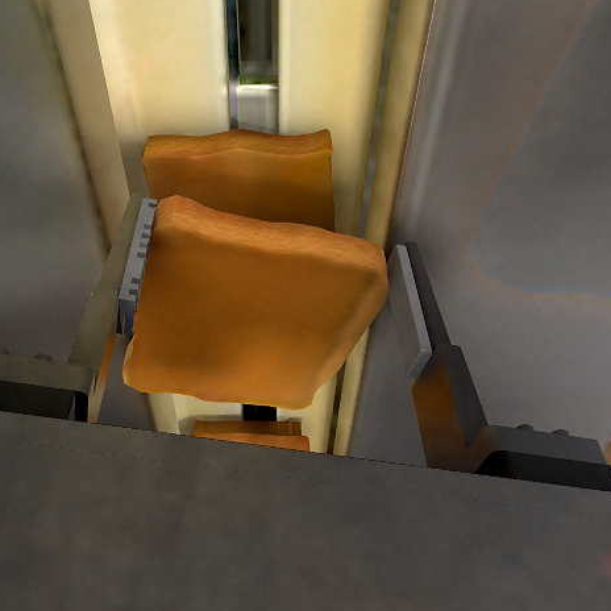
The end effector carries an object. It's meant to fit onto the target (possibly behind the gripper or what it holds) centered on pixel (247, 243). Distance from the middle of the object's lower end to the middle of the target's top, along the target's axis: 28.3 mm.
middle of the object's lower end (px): [245, 308]
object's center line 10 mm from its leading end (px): [243, 331]
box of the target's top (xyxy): [134, 145, 344, 317]
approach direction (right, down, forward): [0.02, -0.74, 0.67]
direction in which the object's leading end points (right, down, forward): [0.05, -0.78, 0.63]
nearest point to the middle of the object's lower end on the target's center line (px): [245, 298]
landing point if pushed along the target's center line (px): [247, 252]

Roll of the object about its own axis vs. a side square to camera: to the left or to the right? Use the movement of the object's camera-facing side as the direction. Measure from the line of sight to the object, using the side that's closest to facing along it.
right

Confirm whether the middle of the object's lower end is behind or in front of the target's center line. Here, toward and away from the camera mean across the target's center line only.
behind

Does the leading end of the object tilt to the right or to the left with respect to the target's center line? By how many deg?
1° right

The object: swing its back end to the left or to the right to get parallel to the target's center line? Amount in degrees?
1° right

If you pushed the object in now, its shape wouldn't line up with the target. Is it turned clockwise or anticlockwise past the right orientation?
It's turned clockwise past it.

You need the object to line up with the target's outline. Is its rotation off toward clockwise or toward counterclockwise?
It's off toward clockwise.

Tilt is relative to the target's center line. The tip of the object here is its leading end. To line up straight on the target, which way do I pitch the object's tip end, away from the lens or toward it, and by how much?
Away from the lens, 3°

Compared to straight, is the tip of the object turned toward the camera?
Yes
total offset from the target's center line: 4.9 mm
